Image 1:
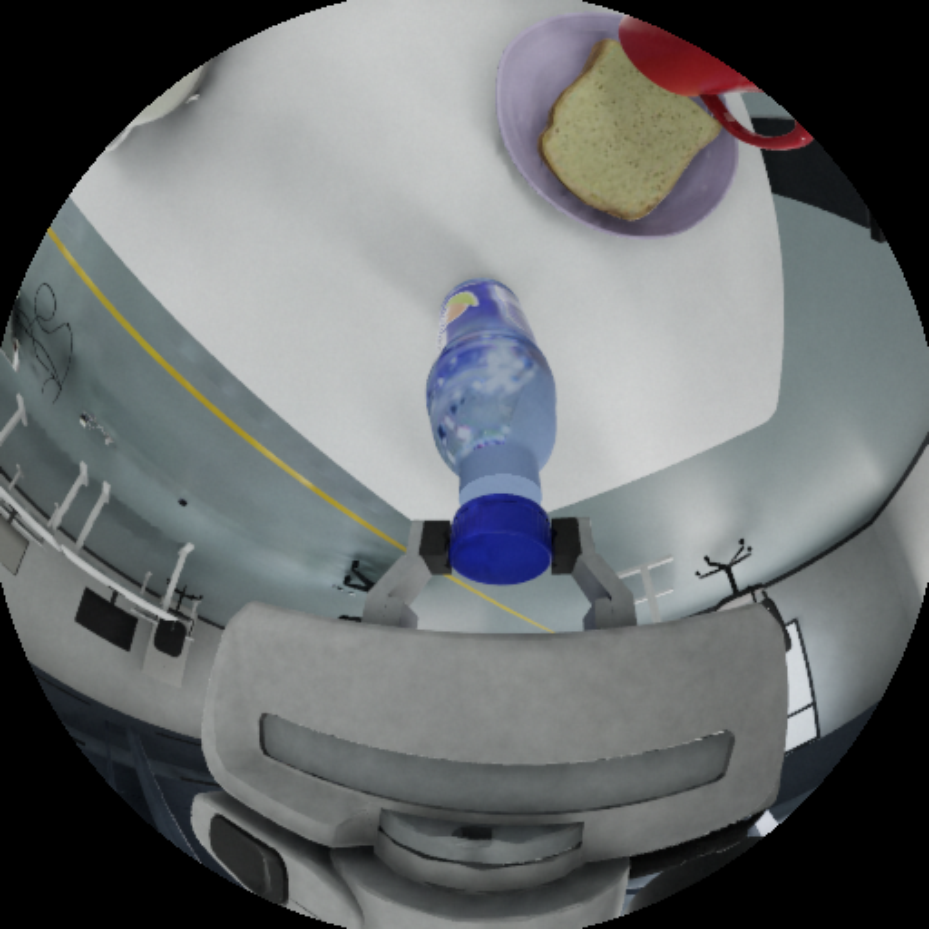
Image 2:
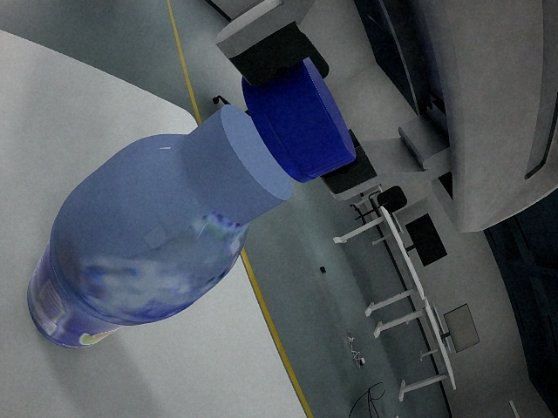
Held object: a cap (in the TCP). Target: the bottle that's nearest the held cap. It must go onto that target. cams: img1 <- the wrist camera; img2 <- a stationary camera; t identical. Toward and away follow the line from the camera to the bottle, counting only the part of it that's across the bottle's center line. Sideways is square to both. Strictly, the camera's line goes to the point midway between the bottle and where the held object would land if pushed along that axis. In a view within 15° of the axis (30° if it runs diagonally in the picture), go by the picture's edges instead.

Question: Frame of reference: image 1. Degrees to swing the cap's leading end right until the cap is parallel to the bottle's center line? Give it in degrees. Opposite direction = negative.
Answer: -4

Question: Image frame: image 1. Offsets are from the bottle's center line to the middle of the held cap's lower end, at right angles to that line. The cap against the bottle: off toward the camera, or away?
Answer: away

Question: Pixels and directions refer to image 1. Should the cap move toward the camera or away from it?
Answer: toward

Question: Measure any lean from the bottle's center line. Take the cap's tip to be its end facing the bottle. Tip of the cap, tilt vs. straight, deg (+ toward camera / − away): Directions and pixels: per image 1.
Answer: -7°

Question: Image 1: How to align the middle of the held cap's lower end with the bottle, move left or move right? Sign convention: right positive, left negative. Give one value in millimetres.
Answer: +0.5
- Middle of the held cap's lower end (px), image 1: [501, 526]
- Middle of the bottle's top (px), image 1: [500, 501]
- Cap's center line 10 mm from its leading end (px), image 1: [501, 546]
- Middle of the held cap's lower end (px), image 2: [279, 124]
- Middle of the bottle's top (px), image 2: [259, 149]
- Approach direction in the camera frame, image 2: [-0.80, 0.46, 0.38]
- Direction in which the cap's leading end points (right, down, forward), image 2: [-0.85, 0.34, 0.41]
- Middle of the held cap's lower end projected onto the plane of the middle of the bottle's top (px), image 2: [259, 138]
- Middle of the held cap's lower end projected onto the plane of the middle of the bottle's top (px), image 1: [500, 510]
